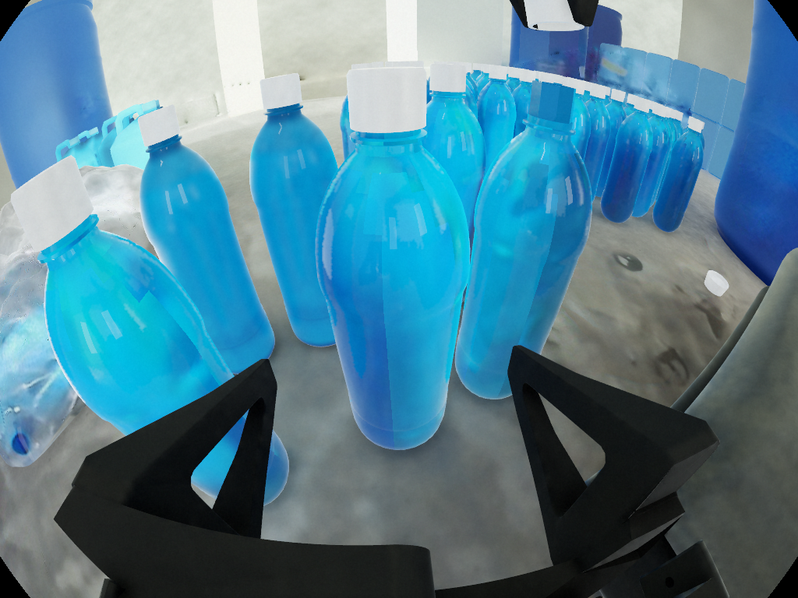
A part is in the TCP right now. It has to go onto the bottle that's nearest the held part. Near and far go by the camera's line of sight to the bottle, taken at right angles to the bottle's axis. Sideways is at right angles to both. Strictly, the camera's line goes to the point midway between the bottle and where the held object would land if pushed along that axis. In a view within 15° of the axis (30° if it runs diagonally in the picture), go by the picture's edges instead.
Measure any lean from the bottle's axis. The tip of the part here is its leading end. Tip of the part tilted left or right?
Right
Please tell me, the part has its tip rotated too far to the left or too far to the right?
Too far to the right.
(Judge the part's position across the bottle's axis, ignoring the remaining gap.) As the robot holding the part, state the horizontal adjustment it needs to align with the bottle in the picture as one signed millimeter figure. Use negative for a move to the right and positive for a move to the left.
-1.9 mm
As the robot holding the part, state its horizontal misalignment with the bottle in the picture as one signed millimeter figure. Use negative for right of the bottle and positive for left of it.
+1.9 mm
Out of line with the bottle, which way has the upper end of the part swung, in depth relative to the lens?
Away from the lens
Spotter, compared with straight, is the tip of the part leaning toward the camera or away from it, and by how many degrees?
Toward the camera, 3°
